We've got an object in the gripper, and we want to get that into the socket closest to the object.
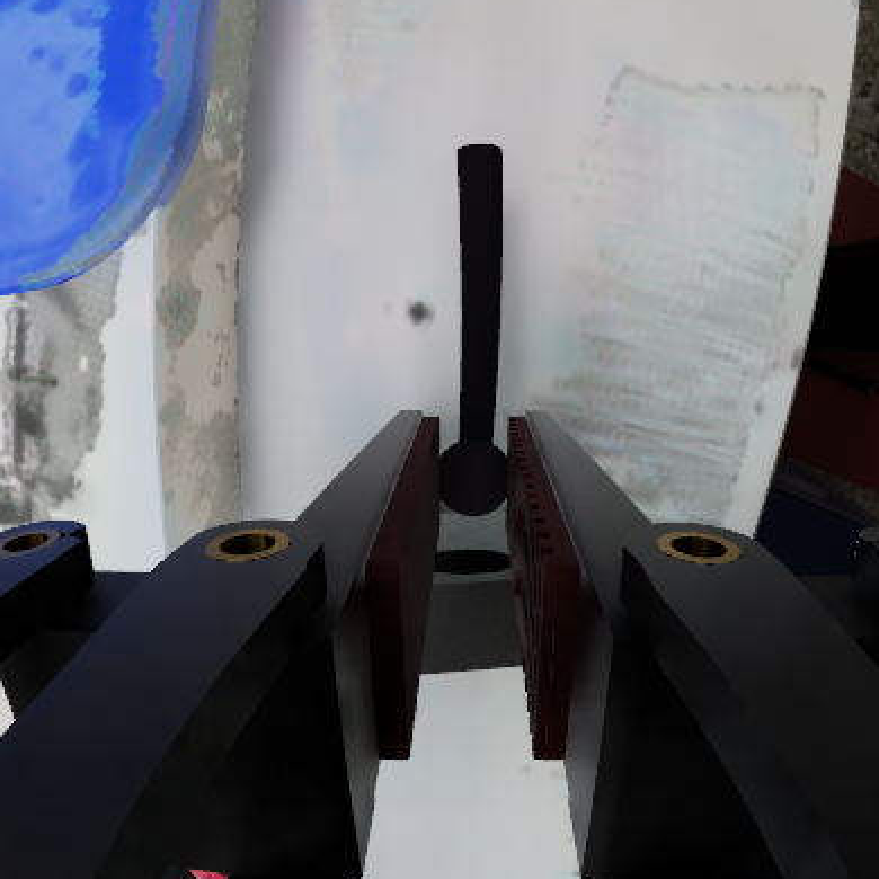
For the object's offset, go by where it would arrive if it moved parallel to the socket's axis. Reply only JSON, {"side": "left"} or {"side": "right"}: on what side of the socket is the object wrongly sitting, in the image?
{"side": "right"}
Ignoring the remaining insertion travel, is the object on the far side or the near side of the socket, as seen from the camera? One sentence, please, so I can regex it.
It is on the near side.
